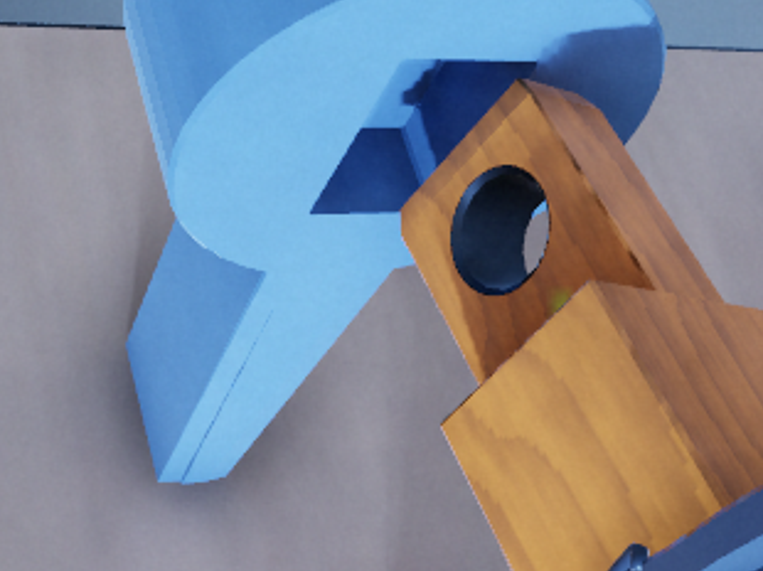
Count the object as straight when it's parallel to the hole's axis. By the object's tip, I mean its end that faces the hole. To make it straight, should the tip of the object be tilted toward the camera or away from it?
The tip should be tilted 4° toward the camera.

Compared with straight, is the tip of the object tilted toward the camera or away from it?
The tip is tilted 4° away from the camera.

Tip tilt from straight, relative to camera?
4° away from the camera.

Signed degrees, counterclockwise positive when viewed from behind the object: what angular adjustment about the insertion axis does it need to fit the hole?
+18

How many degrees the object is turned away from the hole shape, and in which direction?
18° clockwise

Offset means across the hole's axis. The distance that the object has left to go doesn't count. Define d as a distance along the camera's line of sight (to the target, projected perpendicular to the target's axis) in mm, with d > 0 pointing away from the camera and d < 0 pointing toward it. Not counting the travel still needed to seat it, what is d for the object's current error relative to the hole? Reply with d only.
3.1

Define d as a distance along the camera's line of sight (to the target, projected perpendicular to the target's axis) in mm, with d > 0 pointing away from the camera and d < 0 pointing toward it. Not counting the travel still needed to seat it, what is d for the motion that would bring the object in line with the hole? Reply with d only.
-3.1

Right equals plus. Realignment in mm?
-5.6 mm

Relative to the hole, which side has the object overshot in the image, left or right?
Right

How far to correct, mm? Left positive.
5.6 mm

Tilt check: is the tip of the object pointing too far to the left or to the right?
left
